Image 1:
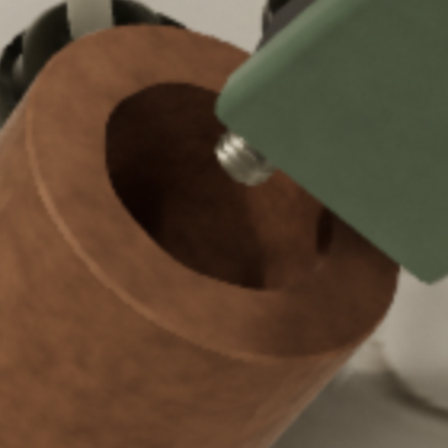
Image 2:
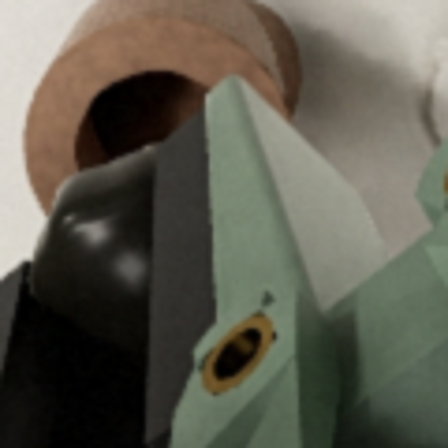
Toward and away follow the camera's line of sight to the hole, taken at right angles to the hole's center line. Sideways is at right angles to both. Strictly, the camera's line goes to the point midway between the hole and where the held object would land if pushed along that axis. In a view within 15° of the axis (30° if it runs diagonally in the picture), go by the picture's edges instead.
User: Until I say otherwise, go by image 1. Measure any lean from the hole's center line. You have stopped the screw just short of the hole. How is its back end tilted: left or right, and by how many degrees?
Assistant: Right, 7°
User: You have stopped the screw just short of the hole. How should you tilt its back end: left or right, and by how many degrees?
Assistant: Left, 7°
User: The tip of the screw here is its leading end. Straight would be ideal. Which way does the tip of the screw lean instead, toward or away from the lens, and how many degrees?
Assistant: Away from the lens, 5°
